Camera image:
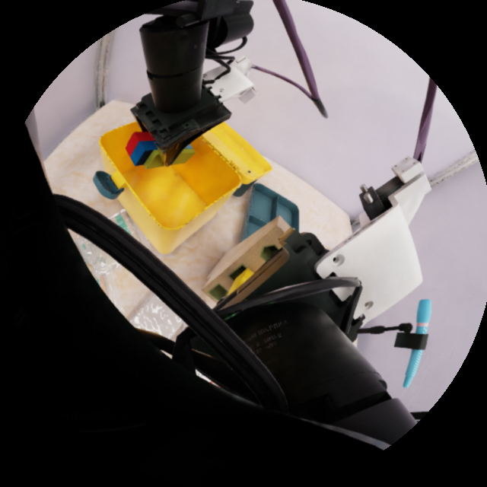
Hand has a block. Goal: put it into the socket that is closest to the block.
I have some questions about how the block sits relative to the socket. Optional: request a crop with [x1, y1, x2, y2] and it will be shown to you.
[200, 220, 300, 320]
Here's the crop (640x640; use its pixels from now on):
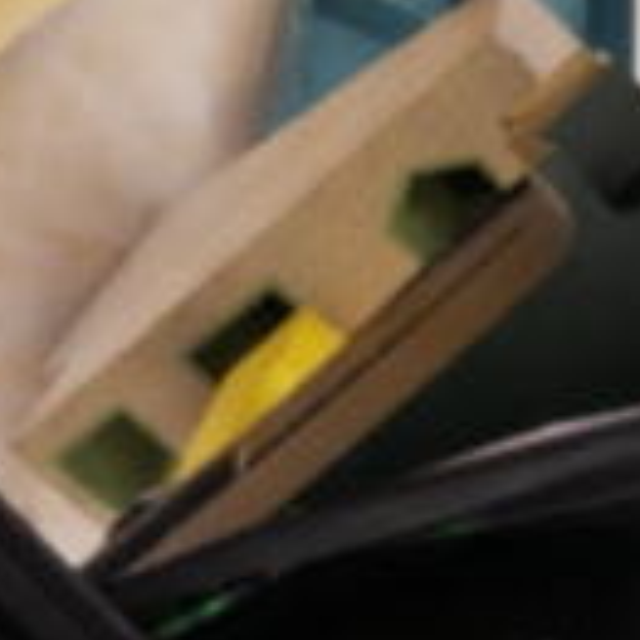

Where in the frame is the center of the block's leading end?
(307, 376)

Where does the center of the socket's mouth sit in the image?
(271, 363)

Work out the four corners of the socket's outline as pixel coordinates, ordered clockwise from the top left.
(186, 357), (272, 288), (359, 368), (270, 431)

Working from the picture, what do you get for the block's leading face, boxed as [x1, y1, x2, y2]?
[224, 302, 394, 444]

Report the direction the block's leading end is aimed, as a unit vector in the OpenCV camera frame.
[0.25, -0.40, 0.88]

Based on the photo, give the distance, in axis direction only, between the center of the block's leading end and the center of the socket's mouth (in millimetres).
0

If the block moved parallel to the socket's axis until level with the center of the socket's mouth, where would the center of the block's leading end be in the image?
(308, 375)

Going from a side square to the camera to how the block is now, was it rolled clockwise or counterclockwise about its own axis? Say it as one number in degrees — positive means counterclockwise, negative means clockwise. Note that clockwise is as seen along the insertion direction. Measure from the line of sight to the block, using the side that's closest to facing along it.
-23

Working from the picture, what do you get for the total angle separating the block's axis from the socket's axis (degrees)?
1
